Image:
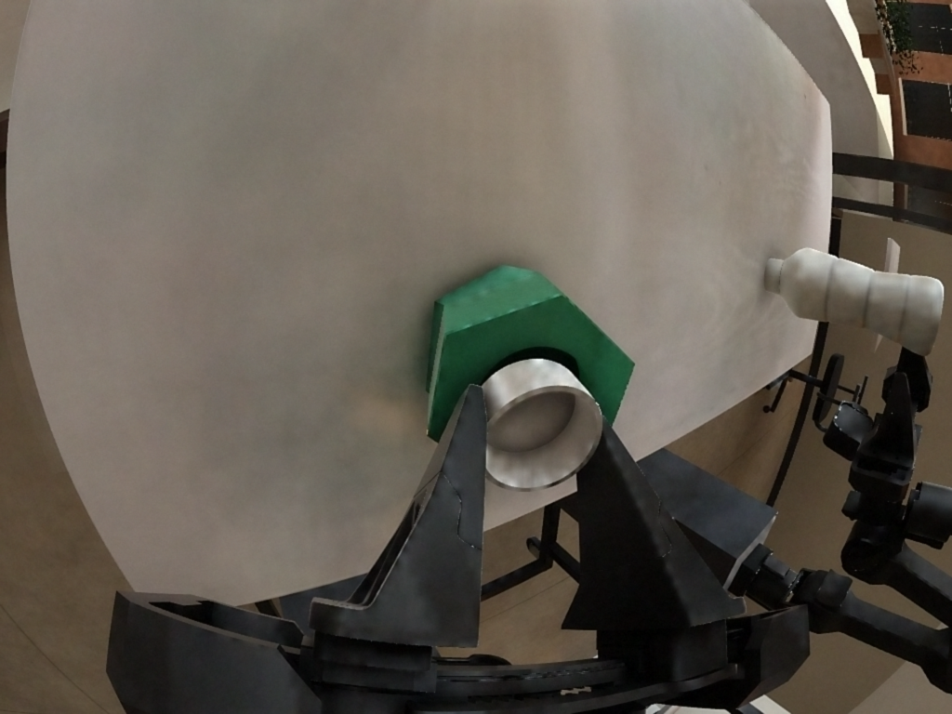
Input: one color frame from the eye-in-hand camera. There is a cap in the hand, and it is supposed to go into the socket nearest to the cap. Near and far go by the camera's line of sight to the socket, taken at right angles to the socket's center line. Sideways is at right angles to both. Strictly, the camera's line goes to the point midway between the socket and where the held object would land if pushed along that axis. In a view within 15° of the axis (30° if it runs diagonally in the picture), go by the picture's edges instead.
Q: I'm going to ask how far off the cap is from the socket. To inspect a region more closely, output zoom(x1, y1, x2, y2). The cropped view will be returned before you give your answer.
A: zoom(390, 280, 620, 510)
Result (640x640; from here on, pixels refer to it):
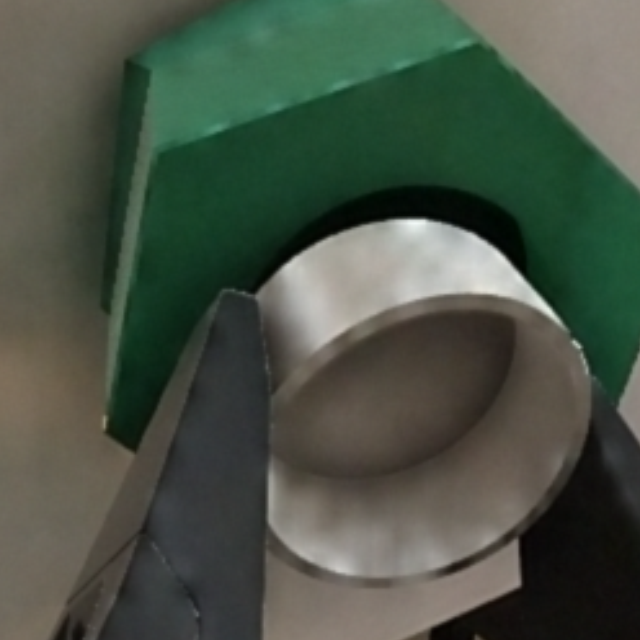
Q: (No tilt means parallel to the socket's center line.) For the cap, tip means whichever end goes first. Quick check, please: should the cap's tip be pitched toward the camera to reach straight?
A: No
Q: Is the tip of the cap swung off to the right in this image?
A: No.
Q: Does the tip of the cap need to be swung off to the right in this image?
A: Yes.
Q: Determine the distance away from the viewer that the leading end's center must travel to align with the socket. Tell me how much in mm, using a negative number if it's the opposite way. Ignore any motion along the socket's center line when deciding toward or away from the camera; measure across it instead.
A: 1.3
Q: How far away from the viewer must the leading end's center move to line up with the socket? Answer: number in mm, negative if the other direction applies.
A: 1.3
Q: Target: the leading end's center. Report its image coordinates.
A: [375, 355]
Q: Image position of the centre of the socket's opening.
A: [398, 338]
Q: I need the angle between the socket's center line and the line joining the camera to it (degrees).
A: 32°
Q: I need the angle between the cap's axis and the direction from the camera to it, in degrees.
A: 37°
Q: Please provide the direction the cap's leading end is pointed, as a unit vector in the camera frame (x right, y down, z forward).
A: [-0.16, -0.43, 0.89]
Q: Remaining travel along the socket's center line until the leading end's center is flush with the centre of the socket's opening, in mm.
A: 3.9 mm
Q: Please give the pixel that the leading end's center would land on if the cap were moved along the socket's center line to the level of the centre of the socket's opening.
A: [369, 339]
